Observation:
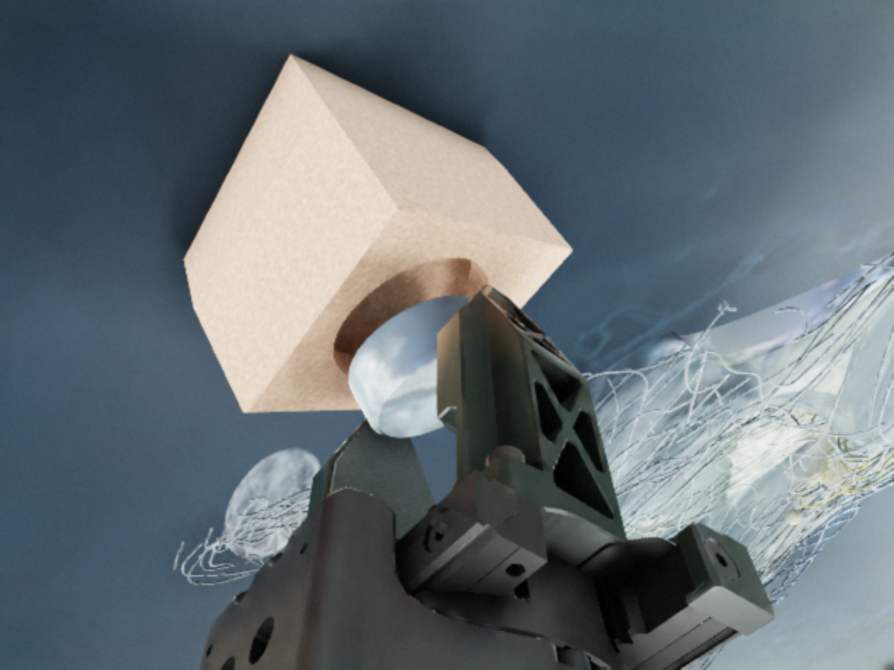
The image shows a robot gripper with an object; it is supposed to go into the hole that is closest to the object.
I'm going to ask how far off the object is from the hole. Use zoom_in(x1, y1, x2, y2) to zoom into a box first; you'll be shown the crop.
zoom_in(310, 220, 600, 510)
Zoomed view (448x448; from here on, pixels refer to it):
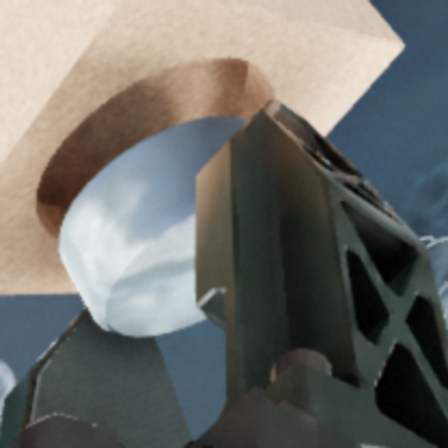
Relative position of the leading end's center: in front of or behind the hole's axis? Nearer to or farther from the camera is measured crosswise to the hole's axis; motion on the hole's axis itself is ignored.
Behind
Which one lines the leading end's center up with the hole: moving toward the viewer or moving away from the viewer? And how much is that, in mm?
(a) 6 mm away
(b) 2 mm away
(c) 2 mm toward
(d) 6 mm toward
d
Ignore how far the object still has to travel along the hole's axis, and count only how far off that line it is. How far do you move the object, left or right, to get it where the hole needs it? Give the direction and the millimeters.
2 mm right
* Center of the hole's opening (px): (159, 156)
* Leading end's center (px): (166, 198)
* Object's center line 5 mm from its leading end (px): (182, 223)
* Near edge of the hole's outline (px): (118, 92)
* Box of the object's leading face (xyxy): [56, 113, 270, 274]
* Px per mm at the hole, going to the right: 6.7
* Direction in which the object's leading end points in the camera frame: [-0.48, -0.74, 0.48]
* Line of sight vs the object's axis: 61°
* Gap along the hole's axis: 3 mm
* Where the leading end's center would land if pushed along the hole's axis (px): (156, 182)
